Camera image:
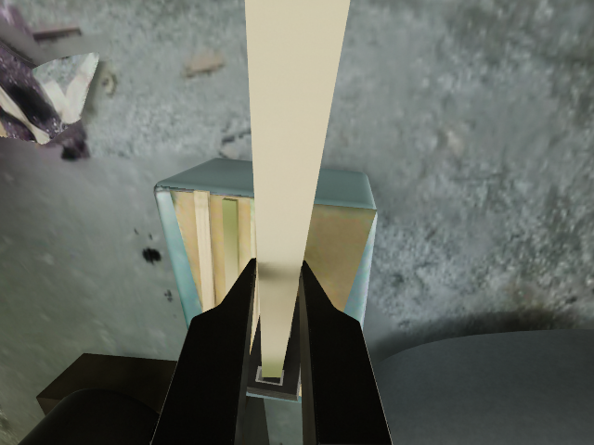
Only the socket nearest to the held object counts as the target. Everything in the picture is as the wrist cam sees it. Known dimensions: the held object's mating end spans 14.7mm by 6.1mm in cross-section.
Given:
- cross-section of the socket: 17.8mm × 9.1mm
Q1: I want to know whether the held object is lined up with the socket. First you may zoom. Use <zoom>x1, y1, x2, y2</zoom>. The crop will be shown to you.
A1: <zoom>220, 320, 320, 420</zoom>
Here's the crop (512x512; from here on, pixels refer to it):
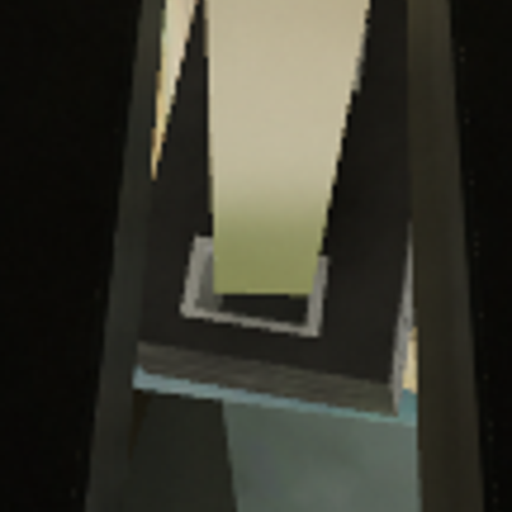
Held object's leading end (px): (263, 272)
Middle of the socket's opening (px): (255, 285)
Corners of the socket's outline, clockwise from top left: (206, 245), (316, 262), (305, 327), (193, 308)
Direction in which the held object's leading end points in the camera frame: [-0.09, 0.63, 0.77]
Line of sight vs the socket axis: 14°
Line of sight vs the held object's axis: 12°

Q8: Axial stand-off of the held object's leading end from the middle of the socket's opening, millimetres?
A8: Unclear when looking along the axis: about 0 to 23 mm. A look from the side would settle it.
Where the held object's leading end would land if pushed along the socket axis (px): (267, 283)

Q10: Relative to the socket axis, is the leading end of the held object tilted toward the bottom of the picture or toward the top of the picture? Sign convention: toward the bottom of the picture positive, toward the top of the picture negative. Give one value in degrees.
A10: -1

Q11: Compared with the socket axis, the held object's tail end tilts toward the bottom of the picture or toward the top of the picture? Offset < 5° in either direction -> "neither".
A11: neither

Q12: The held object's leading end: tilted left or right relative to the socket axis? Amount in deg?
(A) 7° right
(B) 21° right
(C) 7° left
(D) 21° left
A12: C

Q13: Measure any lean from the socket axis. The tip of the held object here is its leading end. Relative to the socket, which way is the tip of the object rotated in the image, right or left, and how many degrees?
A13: Left, 7 degrees
